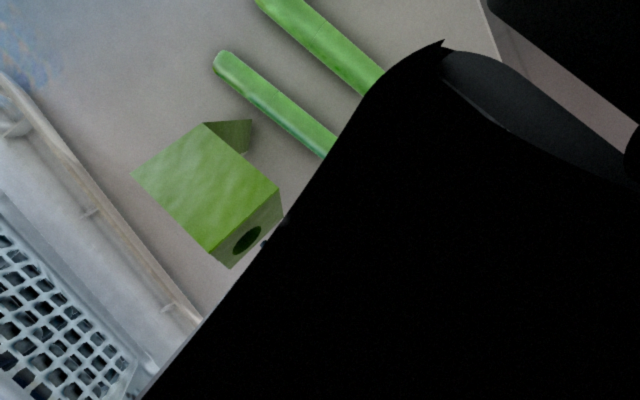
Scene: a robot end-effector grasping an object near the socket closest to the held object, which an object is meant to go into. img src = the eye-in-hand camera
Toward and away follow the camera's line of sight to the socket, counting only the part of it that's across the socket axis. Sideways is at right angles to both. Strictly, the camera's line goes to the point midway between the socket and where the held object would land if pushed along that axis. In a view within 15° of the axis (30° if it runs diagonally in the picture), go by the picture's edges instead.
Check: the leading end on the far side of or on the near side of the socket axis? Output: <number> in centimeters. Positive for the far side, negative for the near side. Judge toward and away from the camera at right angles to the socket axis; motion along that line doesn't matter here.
0.75
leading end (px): [262, 242]
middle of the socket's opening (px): [247, 240]
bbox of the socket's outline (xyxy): [232, 226, 261, 255]
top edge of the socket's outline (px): [260, 226]
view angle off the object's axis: 74 deg
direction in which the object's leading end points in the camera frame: [-0.76, -0.61, 0.23]
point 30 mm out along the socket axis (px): [303, 293]
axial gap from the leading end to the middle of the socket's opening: 0.30 cm
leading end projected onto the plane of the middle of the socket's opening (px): [257, 238]
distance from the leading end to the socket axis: 0.83 cm
